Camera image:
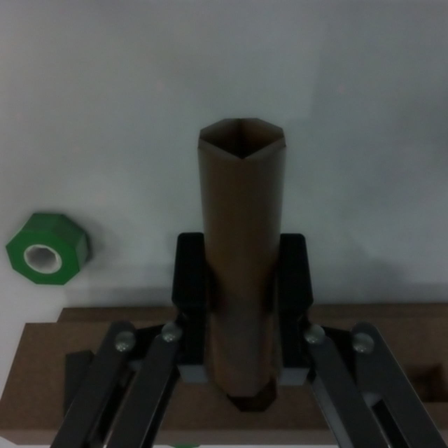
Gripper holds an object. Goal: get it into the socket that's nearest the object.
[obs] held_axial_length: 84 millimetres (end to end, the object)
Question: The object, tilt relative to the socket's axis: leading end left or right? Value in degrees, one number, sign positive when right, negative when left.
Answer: 0
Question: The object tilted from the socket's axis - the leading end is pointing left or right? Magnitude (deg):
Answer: 0 degrees
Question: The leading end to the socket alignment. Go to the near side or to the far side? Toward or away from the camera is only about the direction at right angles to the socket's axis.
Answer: near side
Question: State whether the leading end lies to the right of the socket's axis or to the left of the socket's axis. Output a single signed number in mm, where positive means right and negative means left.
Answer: -3.2
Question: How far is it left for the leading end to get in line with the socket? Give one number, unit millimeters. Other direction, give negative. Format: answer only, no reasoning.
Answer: -3.2
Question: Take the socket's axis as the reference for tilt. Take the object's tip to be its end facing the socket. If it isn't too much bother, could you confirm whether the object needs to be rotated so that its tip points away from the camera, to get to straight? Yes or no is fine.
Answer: Yes
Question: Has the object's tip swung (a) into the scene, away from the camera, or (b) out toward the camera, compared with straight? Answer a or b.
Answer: b
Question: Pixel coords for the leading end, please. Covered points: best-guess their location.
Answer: (241, 371)
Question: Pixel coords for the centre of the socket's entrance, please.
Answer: (251, 383)
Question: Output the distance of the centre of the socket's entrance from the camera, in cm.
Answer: 14.9 cm
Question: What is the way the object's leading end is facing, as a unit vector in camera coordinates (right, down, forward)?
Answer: [0.03, 0.77, 0.64]
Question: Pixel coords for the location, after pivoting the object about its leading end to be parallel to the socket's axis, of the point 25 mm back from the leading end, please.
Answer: (241, 339)
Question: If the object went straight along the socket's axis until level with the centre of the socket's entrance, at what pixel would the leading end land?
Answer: (242, 377)
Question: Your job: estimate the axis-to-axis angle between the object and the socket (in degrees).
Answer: 12
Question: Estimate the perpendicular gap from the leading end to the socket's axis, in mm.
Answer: 3.6
